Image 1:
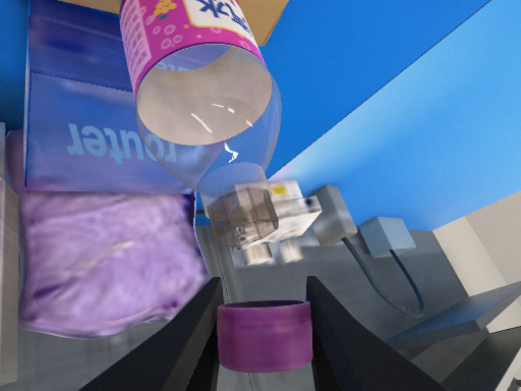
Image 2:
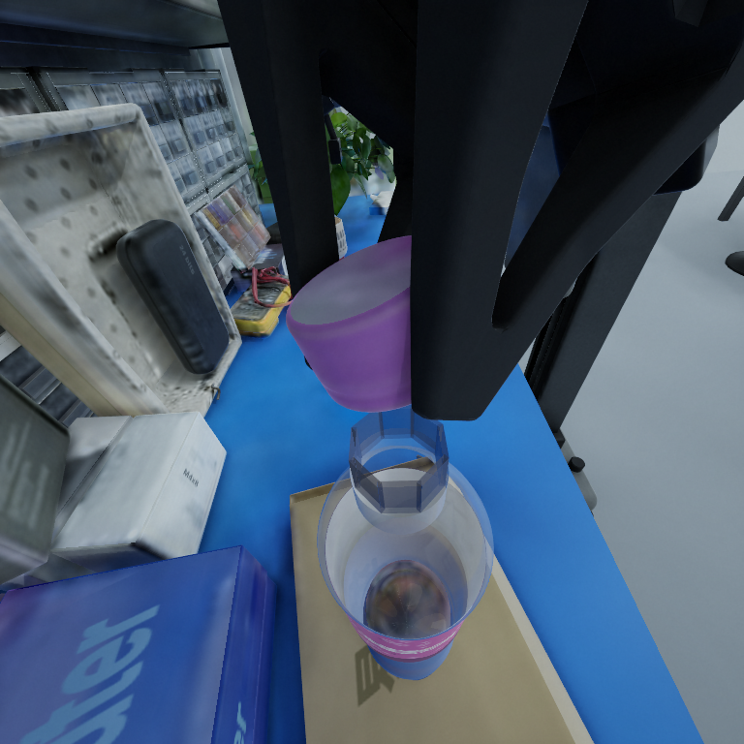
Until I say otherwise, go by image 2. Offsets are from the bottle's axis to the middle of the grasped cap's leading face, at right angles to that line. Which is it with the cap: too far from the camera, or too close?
Too far from the camera, 3.3 mm.

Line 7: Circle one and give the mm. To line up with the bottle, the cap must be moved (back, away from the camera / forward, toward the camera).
Forward, toward the camera, 3.3 mm

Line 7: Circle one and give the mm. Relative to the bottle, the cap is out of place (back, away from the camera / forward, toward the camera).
Back, away from the camera, 3.3 mm

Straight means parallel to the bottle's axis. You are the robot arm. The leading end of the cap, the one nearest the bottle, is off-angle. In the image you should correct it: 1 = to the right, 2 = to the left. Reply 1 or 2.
2

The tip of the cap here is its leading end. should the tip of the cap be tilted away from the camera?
yes

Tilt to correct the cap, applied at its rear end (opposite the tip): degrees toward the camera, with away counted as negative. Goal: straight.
3.3°
